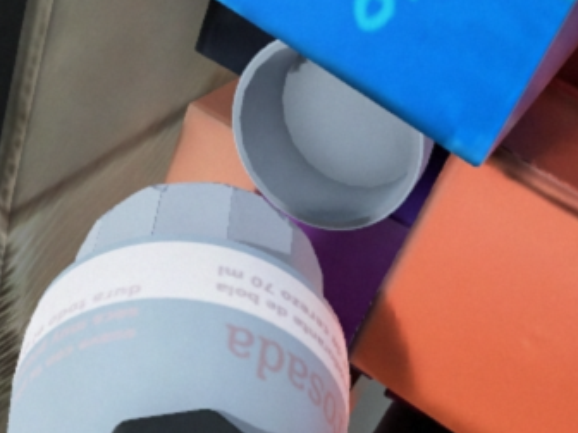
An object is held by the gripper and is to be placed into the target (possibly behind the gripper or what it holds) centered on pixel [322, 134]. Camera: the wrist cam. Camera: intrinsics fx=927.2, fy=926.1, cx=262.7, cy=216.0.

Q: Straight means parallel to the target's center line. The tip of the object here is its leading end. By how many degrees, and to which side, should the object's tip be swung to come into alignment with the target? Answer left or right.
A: 24 degrees, right
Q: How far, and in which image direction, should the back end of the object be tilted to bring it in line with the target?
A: 24° to the left
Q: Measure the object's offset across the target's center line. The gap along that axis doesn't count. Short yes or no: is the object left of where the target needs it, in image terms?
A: No
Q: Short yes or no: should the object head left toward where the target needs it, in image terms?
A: Yes
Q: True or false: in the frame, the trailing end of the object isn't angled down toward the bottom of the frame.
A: False
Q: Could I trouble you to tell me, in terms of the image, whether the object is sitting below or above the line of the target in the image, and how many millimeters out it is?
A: Below, 4.7 mm
